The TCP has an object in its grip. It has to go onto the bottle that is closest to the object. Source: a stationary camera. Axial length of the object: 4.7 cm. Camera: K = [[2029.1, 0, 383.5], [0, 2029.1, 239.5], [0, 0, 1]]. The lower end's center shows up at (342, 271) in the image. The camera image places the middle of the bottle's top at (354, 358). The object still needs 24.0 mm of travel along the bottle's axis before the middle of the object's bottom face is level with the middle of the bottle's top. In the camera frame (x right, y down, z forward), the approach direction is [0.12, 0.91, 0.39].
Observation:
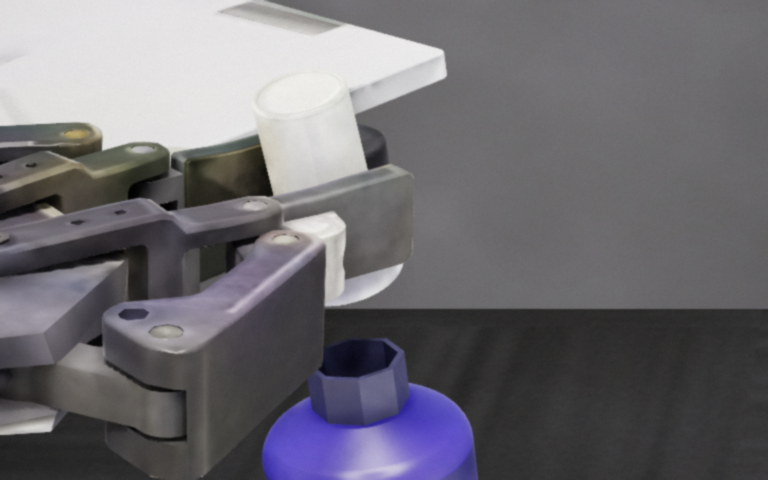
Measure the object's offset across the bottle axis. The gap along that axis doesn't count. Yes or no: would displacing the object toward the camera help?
No
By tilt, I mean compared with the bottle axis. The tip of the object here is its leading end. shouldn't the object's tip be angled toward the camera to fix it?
yes
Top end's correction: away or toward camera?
away
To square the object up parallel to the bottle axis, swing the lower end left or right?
Left
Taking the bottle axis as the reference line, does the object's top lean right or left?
Left
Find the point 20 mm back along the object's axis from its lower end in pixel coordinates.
(324, 197)
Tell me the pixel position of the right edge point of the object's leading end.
(404, 257)
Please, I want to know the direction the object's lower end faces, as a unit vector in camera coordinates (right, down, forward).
[0.19, 0.83, 0.52]
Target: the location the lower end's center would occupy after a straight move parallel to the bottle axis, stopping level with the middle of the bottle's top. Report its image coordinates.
(355, 364)
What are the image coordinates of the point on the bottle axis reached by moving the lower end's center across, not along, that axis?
(341, 265)
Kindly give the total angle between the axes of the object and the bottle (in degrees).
10
